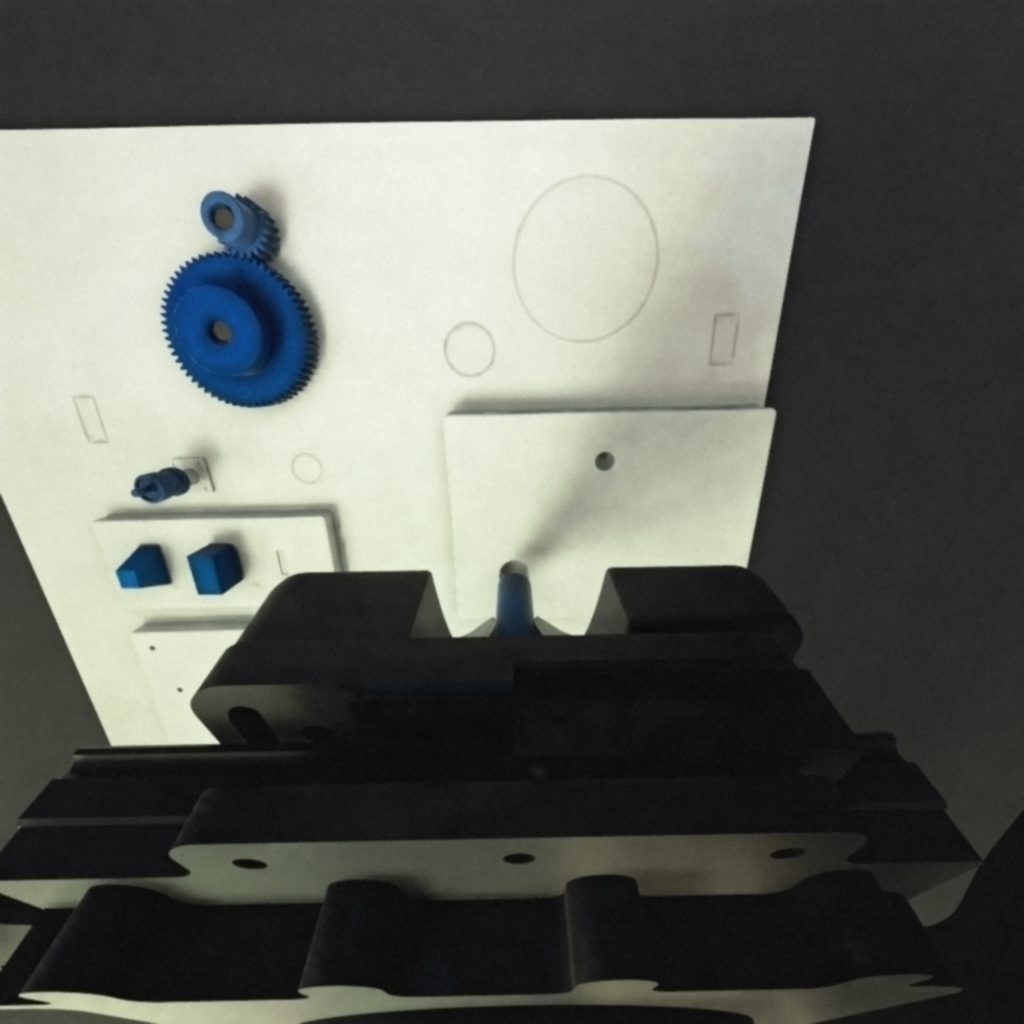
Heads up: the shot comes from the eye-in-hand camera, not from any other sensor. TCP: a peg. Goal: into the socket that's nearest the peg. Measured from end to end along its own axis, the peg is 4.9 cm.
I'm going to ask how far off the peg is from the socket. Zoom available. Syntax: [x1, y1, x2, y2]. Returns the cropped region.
[410, 490, 550, 630]
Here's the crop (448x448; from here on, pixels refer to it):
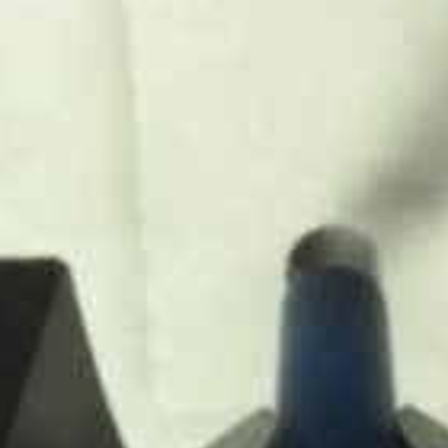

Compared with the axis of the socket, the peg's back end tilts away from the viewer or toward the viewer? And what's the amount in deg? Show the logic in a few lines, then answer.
If it were straight, the peg would be seen about 29° from end-on
It's seen about 31° from end-on
Its back end leans 31 - 29 = 2° away from the viewer, so its leading end points toward the viewer
Answer: 2° away

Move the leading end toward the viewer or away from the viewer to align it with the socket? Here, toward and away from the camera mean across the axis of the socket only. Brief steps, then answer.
Leading end at [334, 310], socket at [332, 273]
Gap along the axis ≈ 15.2 mm
Pushed straight in, it lands at [333, 263]
Its miss has a component of 10.5 px toward the viewer
Scale that way ≈ 5.62 px/mm
Offset = 10.5 / 5.62 = 1.9 mm
Answer: Away

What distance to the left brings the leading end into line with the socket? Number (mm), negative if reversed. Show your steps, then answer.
Leading end at [334, 310], socket at [332, 273]
Gap along the axis ≈ 15.2 mm
Pushed straight in, it lands at [333, 263]
Its miss has a component of 0.6 px to the right
Scale that way ≈ 6.24 px/mm
Offset = 0.6 / 6.24 = 0.1 mm
Answer: +0.1

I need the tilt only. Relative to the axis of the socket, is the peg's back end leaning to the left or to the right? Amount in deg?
0°

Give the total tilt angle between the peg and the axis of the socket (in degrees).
2
